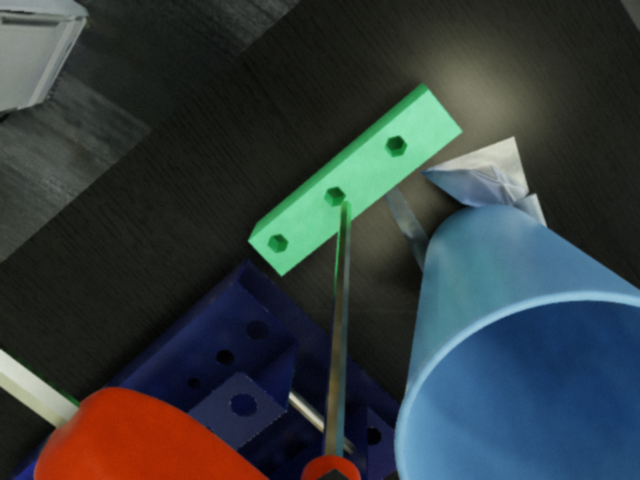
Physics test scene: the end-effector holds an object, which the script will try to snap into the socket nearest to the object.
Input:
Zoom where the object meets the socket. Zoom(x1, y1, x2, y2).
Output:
zoom(300, 160, 400, 260)
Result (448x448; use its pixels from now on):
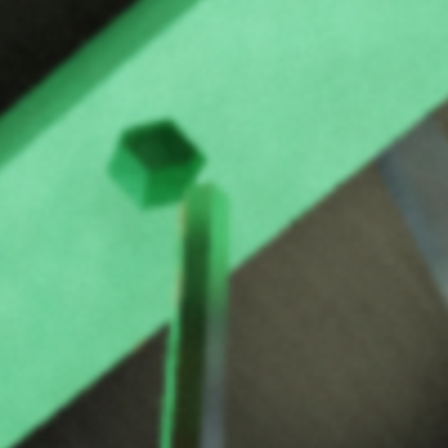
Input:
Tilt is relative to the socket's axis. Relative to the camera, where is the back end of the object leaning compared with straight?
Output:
Away from the camera
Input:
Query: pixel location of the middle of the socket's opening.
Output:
[156, 164]
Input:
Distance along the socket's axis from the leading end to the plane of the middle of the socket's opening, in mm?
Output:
14.3 mm
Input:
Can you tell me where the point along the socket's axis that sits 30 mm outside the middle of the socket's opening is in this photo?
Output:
[141, 267]
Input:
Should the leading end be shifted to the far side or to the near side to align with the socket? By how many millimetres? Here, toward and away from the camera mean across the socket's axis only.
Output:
Far side, 1.5 mm
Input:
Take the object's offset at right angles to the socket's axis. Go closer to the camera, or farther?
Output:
Farther.
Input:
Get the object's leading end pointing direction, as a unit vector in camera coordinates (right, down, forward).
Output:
[0.09, -0.42, 0.90]
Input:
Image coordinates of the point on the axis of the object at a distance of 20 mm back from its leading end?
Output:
[192, 291]
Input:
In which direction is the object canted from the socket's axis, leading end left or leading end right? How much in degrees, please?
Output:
Right, 1 degree
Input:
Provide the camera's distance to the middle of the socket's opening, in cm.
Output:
25.4 cm
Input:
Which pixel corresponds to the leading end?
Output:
[205, 200]
